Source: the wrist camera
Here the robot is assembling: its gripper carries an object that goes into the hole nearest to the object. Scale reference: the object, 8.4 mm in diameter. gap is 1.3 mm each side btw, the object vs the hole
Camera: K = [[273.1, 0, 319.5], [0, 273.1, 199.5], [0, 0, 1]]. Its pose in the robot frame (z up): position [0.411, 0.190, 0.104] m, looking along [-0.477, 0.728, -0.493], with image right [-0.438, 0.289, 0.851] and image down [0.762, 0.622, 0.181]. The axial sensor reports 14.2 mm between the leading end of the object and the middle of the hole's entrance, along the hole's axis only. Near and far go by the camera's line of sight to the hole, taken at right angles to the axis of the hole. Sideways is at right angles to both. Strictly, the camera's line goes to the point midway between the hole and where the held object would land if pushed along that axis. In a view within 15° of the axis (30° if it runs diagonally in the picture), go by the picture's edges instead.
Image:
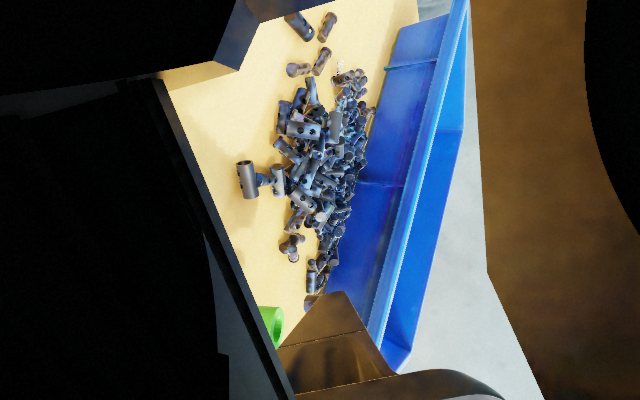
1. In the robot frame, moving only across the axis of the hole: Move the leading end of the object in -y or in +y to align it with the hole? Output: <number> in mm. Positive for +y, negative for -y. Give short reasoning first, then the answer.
Move down in the image ≈ 11.5 mm, along [0.92, 0.26, 0.31]
Move away from the camera ≈ 4.0 mm, along [-0.20, 0.96, -0.21]
y: 11.5 × 0.26 + 4.0 × 0.96 = 6.8 mm
So: 6.8

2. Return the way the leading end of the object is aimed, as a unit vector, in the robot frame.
[0.27, 0.11, -0.96]

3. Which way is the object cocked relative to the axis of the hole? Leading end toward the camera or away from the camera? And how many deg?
Away, 14°

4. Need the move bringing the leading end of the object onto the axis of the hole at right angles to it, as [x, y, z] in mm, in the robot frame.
[9.7, 6.8, 2.7]

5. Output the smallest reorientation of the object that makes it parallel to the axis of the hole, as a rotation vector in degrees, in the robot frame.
[-13, -5, -4]

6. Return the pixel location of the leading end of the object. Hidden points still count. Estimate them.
[307, 304]

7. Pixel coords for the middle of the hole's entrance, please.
[277, 329]

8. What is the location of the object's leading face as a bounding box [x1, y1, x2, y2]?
[303, 294, 311, 314]

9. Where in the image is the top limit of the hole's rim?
[279, 316]

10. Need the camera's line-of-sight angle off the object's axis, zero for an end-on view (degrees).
62°

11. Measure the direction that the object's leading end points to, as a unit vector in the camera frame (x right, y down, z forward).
[-0.90, 0.10, 0.42]

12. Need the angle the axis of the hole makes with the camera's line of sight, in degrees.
71°

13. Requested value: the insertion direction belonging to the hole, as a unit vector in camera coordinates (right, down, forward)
[-0.98, 0.02, 0.20]

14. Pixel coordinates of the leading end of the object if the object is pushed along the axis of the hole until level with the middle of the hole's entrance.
[278, 302]

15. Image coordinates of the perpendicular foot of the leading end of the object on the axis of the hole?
[307, 331]
